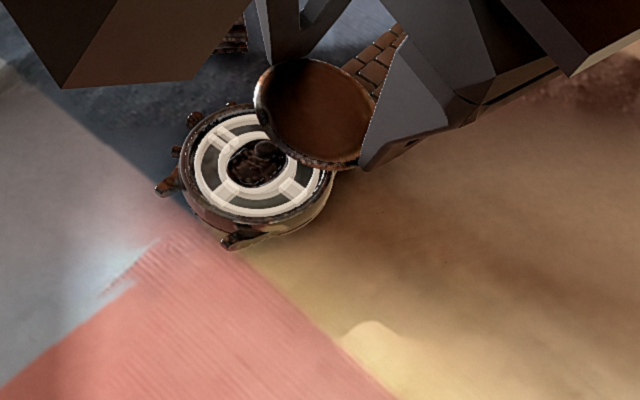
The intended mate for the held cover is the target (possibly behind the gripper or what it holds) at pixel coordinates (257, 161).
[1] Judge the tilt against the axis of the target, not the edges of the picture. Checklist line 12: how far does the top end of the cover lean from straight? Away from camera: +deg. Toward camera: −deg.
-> -2°

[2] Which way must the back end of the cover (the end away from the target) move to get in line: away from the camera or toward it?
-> Away from the camera

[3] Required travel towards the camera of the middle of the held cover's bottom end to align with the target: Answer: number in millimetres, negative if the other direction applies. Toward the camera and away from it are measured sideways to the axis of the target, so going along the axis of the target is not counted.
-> +13.2

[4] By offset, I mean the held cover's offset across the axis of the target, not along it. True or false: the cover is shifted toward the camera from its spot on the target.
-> False

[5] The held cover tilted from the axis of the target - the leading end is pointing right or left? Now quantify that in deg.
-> left, 17 degrees

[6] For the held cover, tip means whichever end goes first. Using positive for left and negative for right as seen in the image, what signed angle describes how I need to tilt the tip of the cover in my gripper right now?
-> -17°
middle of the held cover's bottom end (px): (318, 114)
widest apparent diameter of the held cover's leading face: 135 px
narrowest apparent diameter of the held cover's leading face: 99 px
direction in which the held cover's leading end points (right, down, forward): [-0.36, 0.50, 0.79]
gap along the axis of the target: 6.4 mm
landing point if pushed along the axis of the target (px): (316, 128)
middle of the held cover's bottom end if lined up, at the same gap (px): (257, 147)
